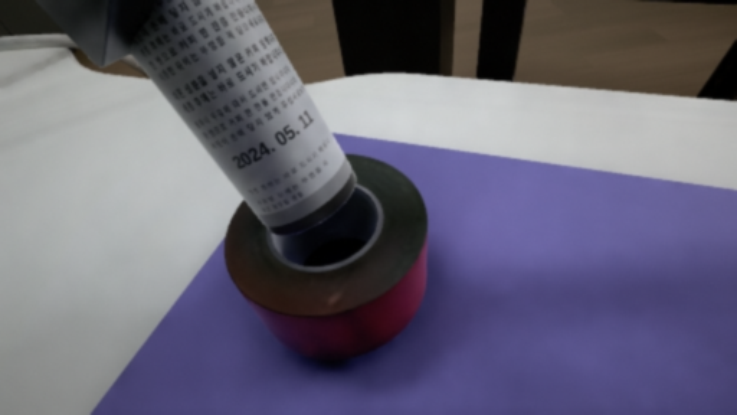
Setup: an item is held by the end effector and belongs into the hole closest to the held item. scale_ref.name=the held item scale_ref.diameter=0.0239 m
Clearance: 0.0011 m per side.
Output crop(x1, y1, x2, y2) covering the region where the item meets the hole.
crop(30, 0, 420, 390)
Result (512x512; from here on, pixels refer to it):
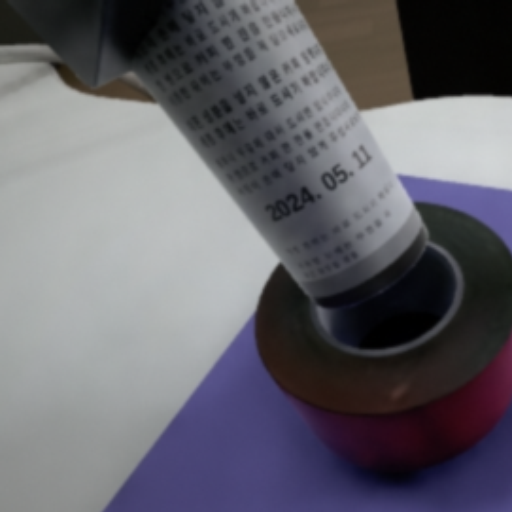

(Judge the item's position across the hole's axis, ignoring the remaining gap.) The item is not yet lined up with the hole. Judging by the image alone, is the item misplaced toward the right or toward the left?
Toward the left

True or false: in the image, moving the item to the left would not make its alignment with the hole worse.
False

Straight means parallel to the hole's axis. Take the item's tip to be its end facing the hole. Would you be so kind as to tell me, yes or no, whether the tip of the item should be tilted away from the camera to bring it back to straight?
Yes

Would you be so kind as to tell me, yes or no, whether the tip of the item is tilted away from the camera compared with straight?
No

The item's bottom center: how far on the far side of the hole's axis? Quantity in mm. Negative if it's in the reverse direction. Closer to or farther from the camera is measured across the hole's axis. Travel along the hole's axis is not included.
-1.4

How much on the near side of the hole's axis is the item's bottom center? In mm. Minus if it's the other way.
1.4

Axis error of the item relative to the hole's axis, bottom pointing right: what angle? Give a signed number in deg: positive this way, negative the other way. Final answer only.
14.6

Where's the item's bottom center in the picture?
[373, 268]

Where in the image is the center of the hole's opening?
[385, 289]

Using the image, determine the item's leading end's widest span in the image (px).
133

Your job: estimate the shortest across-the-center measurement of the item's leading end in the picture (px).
51

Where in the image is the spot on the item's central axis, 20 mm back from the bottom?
[308, 172]

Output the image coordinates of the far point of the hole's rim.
[370, 244]

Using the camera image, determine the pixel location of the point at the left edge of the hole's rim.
[317, 311]

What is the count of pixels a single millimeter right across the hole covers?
5.2

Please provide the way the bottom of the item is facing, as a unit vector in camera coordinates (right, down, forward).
[0.46, 0.77, 0.45]

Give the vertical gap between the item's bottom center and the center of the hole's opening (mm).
7.9

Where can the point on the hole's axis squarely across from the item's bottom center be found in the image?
[376, 261]

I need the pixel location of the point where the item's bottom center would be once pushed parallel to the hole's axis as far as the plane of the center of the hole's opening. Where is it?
[382, 296]
